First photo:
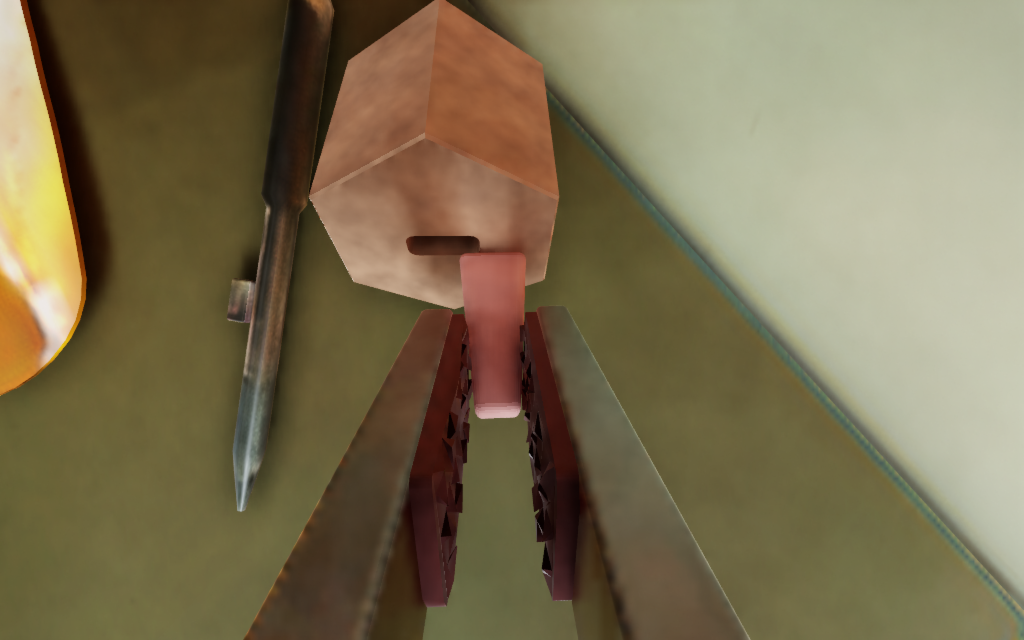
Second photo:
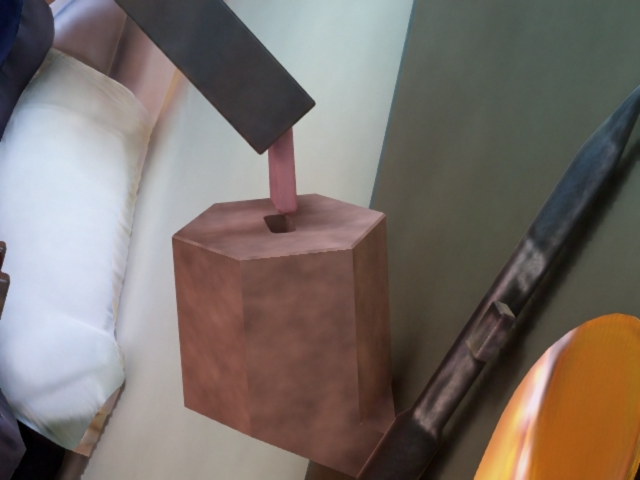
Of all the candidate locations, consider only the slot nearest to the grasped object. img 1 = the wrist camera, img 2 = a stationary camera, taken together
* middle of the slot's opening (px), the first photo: (443, 245)
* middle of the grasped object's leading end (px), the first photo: (492, 257)
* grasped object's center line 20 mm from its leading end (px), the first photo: (495, 342)
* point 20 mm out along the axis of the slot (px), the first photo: (438, 332)
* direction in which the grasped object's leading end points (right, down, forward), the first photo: [-0.05, -0.87, 0.49]
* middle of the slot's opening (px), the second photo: (279, 223)
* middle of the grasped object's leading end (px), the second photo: (283, 207)
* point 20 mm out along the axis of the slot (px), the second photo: (275, 141)
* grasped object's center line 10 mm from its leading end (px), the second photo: (281, 167)
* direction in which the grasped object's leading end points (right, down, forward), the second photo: [0.04, 0.96, 0.29]
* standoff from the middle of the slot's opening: 0.0008 m
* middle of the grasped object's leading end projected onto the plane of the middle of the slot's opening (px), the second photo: (283, 210)
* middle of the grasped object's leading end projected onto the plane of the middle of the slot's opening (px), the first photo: (492, 254)
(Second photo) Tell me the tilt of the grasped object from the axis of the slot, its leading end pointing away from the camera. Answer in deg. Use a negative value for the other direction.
-1
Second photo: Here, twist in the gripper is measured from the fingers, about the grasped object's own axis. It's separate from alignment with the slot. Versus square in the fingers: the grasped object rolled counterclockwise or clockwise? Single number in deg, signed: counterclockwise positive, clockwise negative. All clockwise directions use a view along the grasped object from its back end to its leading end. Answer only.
-1
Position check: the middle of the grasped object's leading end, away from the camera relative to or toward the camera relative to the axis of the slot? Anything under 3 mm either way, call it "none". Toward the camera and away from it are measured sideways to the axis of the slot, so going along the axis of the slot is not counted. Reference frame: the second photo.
away
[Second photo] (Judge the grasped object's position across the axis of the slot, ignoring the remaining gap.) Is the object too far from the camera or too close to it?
Too far from the camera, by 10.3 mm.
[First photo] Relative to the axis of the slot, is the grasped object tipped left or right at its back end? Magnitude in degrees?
1° right
